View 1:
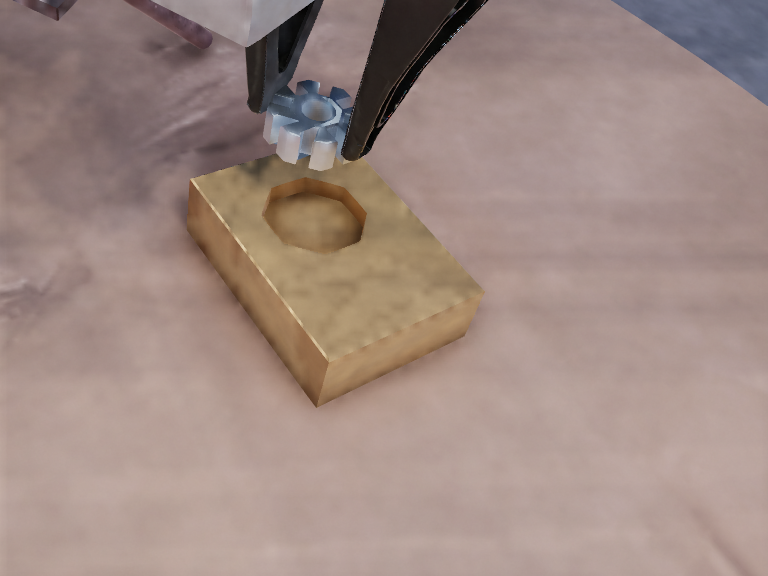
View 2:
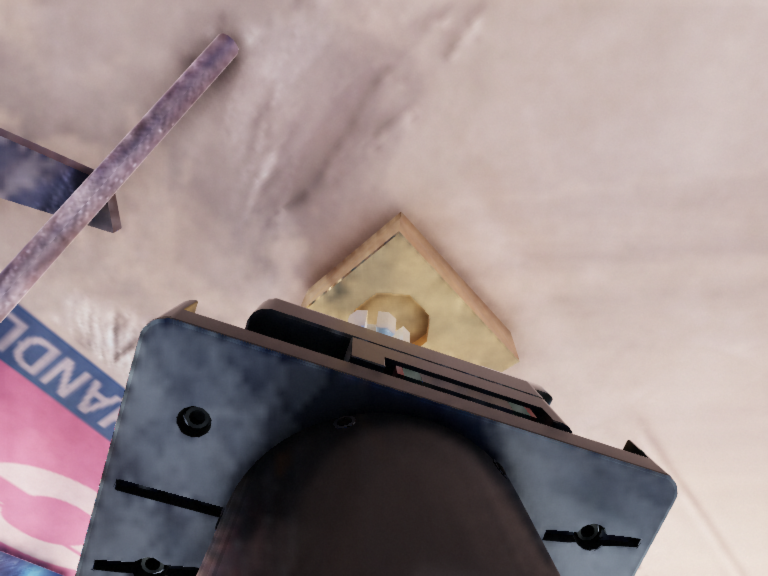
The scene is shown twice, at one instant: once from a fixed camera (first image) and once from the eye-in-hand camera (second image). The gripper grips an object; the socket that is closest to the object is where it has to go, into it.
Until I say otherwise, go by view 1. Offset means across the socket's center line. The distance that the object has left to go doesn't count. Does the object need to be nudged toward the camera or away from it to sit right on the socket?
Toward it

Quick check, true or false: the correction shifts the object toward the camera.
True

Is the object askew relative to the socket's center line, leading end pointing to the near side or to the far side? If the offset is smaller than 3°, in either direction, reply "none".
none

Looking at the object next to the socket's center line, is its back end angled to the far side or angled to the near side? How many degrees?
near side, 0.1°

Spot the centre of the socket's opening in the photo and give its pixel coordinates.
(315, 214)

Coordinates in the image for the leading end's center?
(311, 138)

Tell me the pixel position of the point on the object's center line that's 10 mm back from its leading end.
(316, 114)

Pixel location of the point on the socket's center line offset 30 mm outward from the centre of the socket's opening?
(329, 148)

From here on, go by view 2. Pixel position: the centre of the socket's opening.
(391, 326)

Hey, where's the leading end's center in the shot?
(371, 341)

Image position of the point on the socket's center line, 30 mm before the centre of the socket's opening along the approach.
(386, 366)

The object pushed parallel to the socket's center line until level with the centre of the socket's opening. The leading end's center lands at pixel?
(377, 309)

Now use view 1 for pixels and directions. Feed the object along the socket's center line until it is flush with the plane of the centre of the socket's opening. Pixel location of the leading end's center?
(301, 193)
